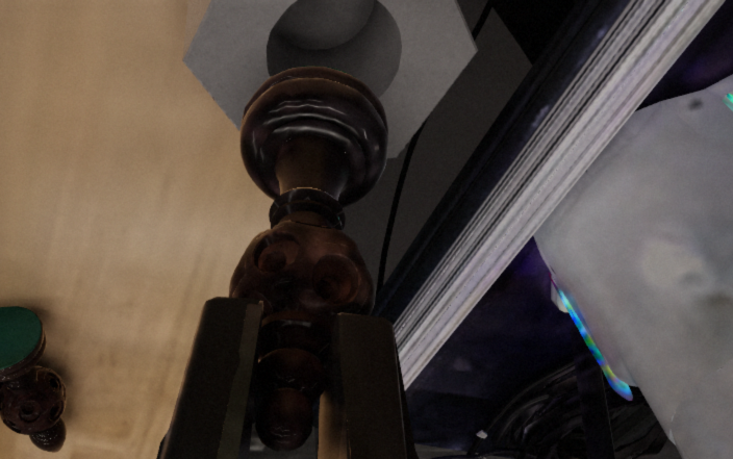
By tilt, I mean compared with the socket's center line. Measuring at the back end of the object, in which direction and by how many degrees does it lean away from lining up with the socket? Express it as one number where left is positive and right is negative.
+9°
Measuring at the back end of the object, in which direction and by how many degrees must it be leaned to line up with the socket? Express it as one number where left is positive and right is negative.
-9°
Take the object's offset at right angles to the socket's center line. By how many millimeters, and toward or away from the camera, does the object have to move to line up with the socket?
2.1 mm away from the camera.
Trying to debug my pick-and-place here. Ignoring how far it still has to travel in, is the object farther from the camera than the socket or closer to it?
Closer
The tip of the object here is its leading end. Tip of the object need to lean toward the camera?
Yes
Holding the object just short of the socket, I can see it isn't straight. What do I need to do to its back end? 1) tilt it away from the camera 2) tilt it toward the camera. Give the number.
1
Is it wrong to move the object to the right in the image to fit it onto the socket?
No
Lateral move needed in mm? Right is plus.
7.3 mm
